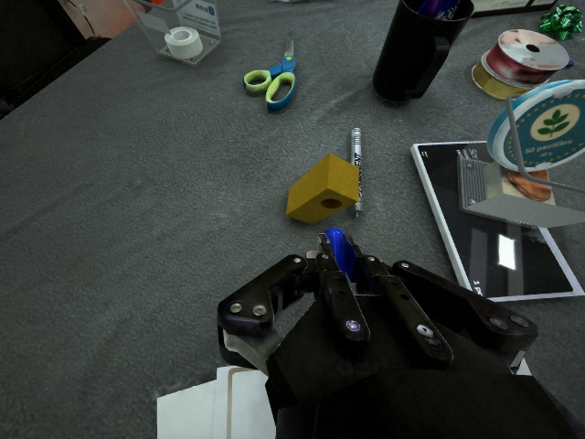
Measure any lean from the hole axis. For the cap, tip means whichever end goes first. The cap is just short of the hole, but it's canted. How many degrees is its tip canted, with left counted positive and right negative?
+5.7°
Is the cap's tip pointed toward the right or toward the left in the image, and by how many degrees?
Toward the left, 5.7°
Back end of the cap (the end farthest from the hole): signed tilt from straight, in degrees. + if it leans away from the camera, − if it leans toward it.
-10.1°
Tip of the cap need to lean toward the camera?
Yes
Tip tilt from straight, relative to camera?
10.1° away from the camera.
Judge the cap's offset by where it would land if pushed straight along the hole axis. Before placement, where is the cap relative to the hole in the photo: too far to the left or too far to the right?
It's too far to the right.
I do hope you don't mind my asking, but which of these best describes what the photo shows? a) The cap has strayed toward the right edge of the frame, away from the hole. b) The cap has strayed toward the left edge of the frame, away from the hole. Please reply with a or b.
a
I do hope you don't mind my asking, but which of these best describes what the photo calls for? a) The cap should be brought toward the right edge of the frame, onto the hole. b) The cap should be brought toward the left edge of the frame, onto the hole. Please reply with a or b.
b
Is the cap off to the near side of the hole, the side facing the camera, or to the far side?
far
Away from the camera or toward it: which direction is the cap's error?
Away from the camera.
